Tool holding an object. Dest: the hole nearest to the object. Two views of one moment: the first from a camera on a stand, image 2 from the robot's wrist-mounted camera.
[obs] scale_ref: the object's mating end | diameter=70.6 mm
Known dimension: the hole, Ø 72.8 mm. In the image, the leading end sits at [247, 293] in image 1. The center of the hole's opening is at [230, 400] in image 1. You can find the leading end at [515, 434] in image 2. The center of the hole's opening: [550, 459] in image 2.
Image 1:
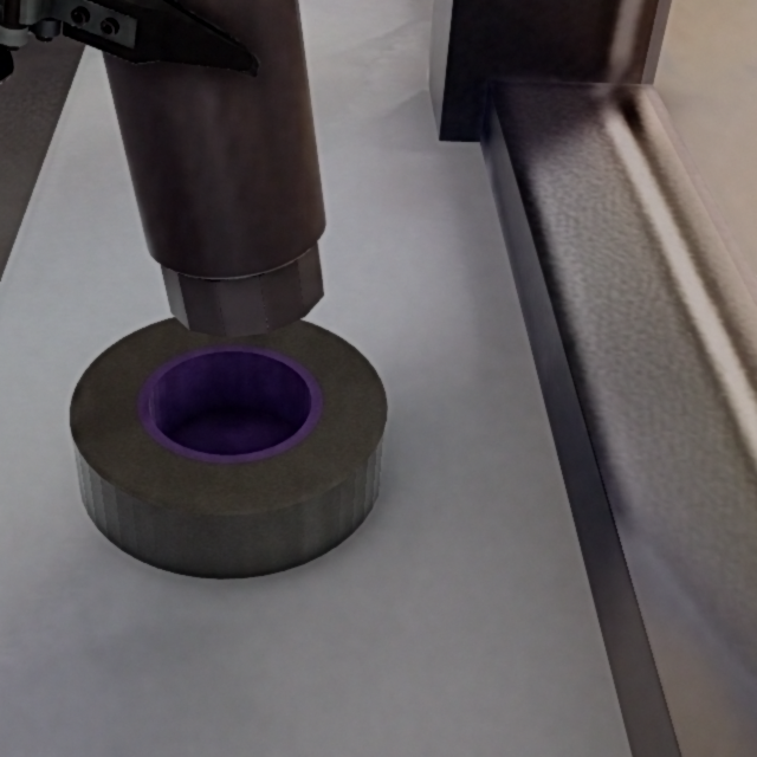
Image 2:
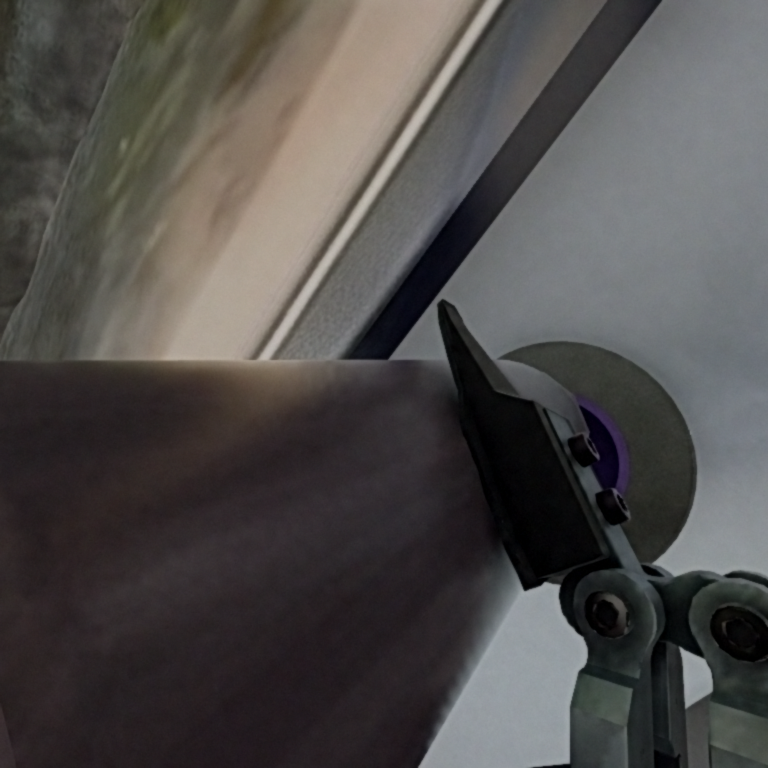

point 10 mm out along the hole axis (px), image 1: [230, 383]
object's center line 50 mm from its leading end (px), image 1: [228, 182]
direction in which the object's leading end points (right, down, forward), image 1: [0.08, 0.81, 0.59]
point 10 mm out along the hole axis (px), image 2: [545, 460]
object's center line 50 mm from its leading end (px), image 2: [479, 453]
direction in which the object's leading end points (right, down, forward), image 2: [0.52, -0.05, 0.85]
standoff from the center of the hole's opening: 67.8 mm
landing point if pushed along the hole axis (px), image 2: [553, 434]
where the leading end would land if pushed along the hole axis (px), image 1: [250, 418]
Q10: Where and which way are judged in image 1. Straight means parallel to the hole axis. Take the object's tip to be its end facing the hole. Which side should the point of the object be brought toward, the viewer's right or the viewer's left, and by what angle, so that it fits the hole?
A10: The viewer's left, 8°
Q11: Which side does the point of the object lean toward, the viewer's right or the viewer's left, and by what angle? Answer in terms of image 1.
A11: The viewer's right, 8°
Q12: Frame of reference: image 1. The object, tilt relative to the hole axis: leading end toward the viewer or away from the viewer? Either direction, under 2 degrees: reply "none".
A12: toward
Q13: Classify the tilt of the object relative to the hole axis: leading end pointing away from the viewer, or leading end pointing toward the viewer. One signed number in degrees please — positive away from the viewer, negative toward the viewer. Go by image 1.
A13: -4
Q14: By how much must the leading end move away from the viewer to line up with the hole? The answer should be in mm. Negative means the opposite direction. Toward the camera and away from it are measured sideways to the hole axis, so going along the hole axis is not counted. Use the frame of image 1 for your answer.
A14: +12.8
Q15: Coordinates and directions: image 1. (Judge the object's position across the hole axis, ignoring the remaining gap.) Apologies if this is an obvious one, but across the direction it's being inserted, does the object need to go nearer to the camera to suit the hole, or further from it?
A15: further
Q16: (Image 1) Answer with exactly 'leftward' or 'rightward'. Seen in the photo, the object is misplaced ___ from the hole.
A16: rightward
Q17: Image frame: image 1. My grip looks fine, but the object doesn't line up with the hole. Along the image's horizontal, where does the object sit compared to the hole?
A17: To the right of it.
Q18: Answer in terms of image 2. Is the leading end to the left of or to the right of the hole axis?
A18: right
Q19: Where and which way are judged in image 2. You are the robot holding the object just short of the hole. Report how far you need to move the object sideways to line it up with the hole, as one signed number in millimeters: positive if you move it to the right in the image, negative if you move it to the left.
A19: -2.2 mm
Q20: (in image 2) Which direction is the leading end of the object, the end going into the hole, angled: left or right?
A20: left
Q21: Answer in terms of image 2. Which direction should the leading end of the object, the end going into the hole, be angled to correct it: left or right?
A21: right
